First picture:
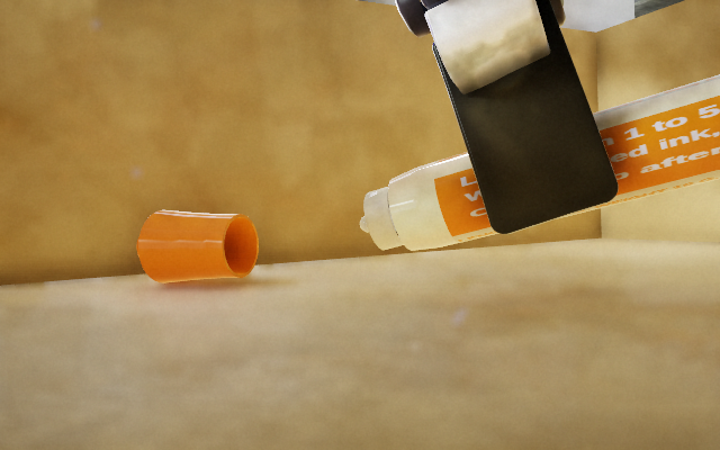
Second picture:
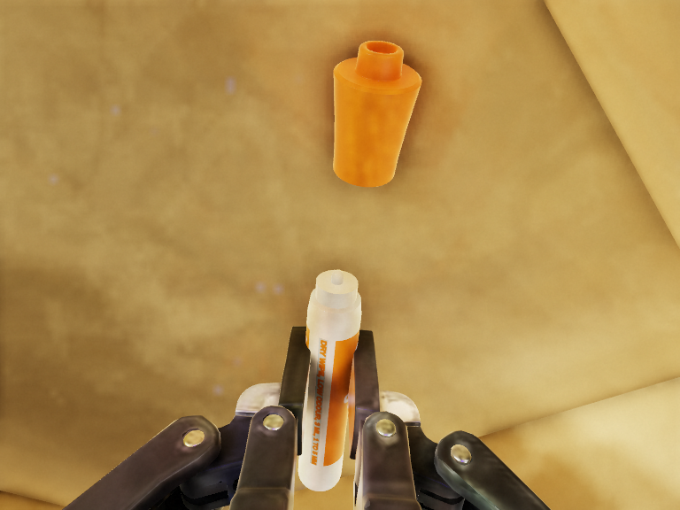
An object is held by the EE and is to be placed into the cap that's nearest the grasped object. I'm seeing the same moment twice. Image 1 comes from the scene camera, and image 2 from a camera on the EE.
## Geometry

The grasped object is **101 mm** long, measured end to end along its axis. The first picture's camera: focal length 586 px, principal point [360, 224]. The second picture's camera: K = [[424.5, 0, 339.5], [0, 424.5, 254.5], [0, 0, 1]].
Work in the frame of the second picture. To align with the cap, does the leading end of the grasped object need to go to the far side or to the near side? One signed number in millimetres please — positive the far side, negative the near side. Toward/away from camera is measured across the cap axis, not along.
4.6
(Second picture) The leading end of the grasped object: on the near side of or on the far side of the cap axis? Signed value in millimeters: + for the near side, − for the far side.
4.6
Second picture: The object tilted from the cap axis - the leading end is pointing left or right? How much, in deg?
2° left
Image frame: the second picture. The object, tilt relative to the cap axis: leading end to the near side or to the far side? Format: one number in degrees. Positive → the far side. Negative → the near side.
13
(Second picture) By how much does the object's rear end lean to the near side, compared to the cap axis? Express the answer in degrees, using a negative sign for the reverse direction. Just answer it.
13
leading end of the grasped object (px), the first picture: [360, 225]
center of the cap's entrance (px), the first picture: [241, 245]
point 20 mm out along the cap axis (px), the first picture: [315, 245]
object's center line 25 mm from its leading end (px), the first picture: [473, 194]
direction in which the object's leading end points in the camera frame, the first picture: [-0.90, 0.25, 0.37]
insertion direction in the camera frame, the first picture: [-0.92, 0.02, 0.39]
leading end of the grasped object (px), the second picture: [338, 270]
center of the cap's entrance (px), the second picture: [363, 168]
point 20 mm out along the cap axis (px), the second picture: [354, 229]
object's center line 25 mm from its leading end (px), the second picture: [332, 334]
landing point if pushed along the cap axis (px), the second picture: [349, 177]
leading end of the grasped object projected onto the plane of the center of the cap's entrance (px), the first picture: [232, 228]
